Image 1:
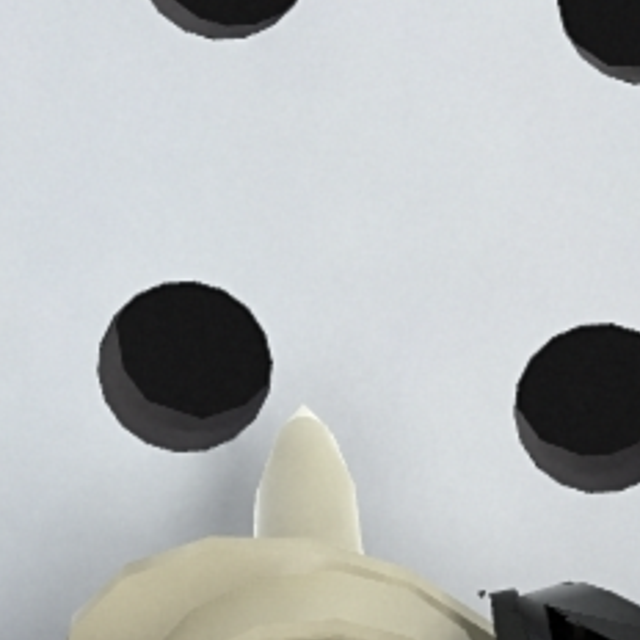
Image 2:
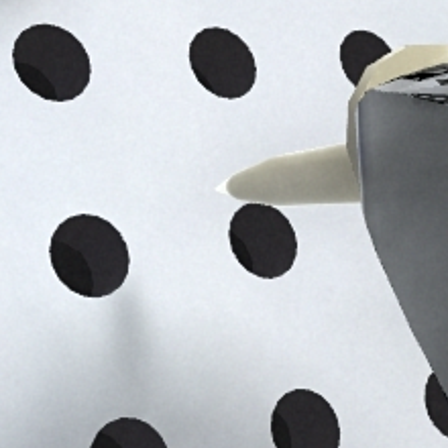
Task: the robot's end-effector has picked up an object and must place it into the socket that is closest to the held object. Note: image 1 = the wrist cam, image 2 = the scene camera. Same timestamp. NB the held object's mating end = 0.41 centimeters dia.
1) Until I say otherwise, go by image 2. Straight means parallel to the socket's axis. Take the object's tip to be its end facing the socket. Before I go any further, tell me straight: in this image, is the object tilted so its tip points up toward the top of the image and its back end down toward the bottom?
Yes

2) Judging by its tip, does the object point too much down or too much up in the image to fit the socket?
up

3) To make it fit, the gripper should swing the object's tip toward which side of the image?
Right

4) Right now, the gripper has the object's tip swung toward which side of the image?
Left

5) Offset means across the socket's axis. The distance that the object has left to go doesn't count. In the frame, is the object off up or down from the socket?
up

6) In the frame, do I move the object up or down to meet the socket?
down

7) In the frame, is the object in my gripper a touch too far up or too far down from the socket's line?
up

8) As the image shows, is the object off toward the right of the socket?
Yes
